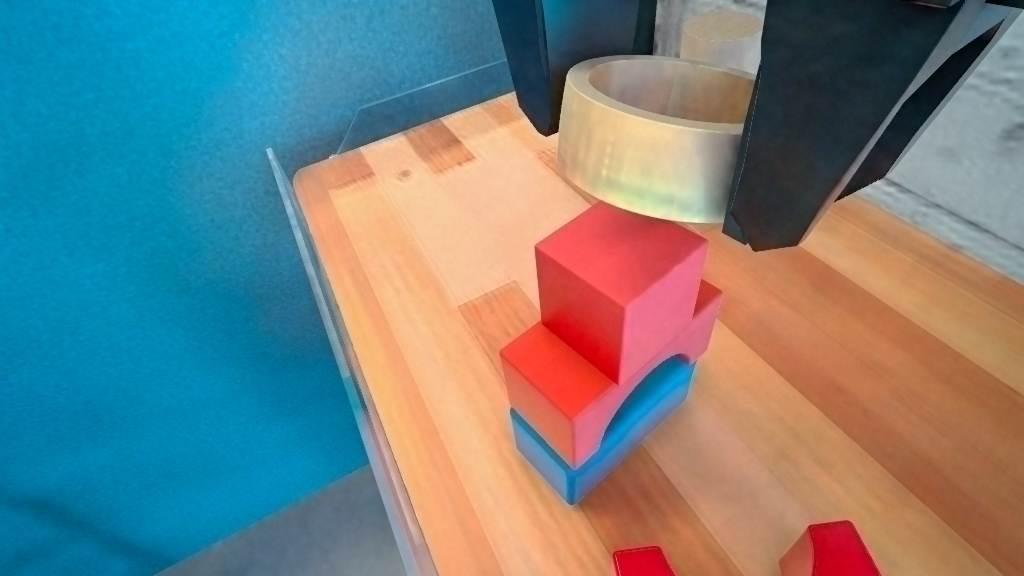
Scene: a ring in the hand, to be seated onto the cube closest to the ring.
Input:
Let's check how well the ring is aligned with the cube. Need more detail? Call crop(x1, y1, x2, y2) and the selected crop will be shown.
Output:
crop(420, 0, 900, 480)
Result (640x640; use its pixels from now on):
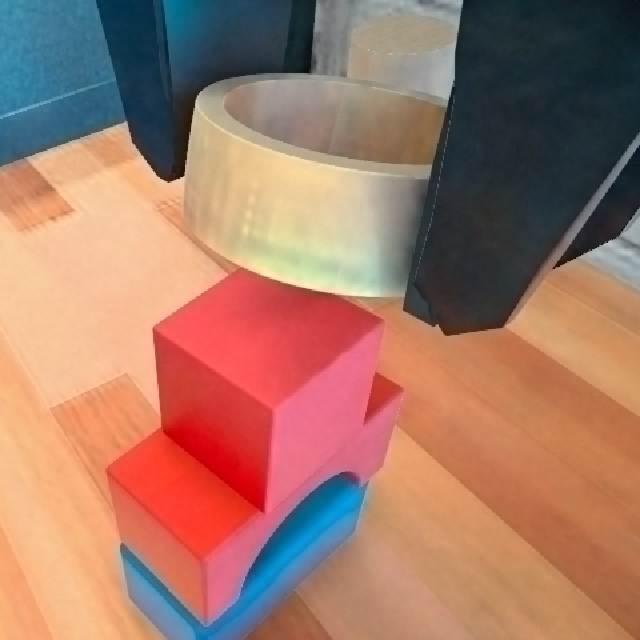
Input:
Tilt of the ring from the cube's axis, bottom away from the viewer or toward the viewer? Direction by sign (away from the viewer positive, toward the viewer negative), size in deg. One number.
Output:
-11
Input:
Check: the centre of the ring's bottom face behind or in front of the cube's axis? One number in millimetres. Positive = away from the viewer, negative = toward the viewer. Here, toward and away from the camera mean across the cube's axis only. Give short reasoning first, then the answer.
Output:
Bottom at (324, 223), cube at (266, 321)
Gap along the axis ≈ 24.8 mm
Pushed straight on, it lands at (310, 348)
Its miss has a component of 24.3 px toward the viewer
Scale that way ≈ 3.96 px/mm
Offset = 24.3 / 3.96 = 6.1 mm
Answer: -6.1
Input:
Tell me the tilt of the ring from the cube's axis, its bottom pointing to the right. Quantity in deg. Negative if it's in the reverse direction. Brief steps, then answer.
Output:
Bottom at (324, 223)
10 mm back along its center line: (343, 153)
If it were straight, that would be at (331, 158)
The difference has a component of 12.1 px to the right
At about 7.91 px/mm, that's 12.1 / 7.91 = 1.5 mm
Its top leans asin(1.5 / 10) = 9° that way, so its bottom points to the left
Answer: -9
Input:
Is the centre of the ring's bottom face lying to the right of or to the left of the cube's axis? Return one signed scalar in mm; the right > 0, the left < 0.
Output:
7.8
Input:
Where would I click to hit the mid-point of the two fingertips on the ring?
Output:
(335, 208)
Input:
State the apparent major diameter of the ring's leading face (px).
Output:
300
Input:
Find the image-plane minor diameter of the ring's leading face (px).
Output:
118
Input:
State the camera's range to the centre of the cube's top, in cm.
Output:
12.3 cm
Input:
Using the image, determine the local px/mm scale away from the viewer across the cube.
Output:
3.8
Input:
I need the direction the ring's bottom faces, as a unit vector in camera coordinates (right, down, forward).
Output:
[-0.07, 0.78, 0.62]
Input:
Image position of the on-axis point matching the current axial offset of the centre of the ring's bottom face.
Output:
(271, 198)
